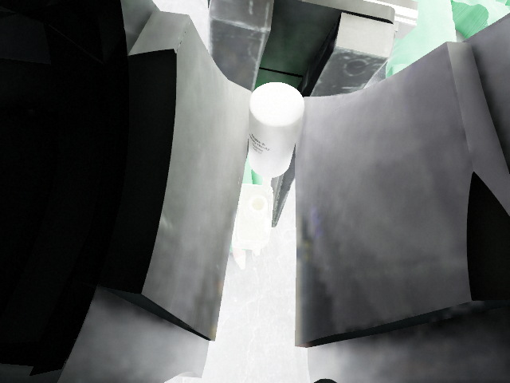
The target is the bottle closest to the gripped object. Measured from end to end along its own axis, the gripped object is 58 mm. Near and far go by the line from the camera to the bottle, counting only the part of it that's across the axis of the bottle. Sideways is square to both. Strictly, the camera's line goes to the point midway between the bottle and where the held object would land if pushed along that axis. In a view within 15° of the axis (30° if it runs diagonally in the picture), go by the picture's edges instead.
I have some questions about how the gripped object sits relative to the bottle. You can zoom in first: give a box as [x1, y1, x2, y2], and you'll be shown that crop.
[230, 130, 330, 230]
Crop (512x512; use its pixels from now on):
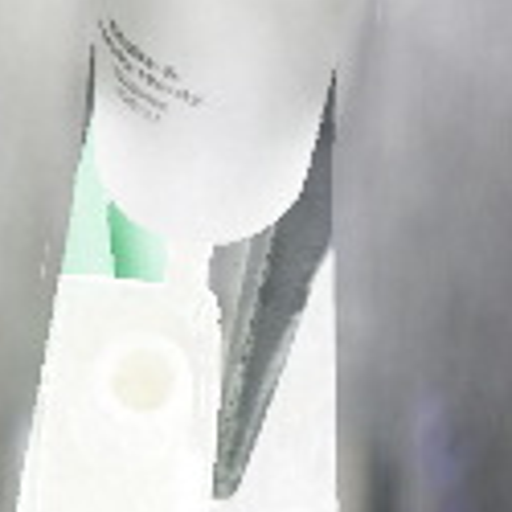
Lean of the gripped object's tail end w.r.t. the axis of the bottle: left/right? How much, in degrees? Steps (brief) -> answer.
Lower end at (181, 302)
30 mm back along its center line: (204, 128)
If it were straight, that would be at (260, 139)
The difference has a component of 55.0 px left
At about 14.1 px/mm, that's 55.0 / 14.1 = 3.9 mm
Its tail end leans asin(3.9 / 30) = 7° that way, so its lower end points right
Final answer: Left, 7°
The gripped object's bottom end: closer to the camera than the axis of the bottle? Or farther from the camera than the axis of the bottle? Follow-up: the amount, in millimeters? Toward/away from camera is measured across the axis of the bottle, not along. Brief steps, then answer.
Lower end at (181, 302), bottle at (142, 379)
Gap along the axis ≈ 21.4 mm
Pushed straight in, it lands at (143, 382)
Its miss has a component of 2.8 px closer to the camera
Scale that way ≈ 9.02 px/mm
Offset = 2.8 / 9.02 = 0.3 mm
Final answer: Closer, 0.3 mm
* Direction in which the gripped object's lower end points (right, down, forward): [-0.02, 0.40, 0.92]
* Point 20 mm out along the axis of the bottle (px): (178, 304)
